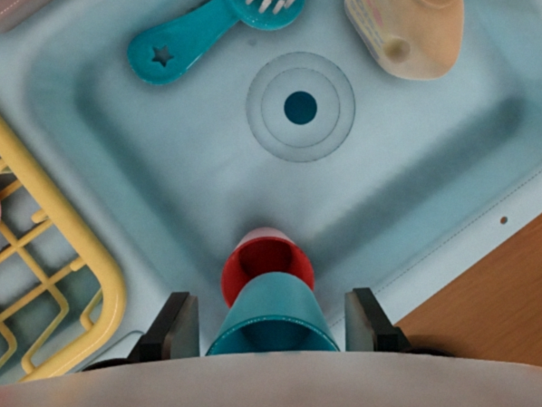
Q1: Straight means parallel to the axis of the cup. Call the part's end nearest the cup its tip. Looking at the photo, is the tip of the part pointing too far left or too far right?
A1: It's pointing too far right.

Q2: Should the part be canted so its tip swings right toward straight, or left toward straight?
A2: Left

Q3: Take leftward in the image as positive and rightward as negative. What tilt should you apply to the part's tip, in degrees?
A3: 3°

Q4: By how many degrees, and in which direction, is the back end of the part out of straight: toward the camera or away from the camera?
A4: 3°, away from the camera

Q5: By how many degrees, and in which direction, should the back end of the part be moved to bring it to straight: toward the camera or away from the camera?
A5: 3°, toward the camera

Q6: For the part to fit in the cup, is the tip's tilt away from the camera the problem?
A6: No

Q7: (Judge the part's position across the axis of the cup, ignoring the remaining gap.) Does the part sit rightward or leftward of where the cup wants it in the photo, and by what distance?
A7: Rightward, 2.0 mm

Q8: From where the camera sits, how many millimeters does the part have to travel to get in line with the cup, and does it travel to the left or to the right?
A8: 2.0 mm, to the left
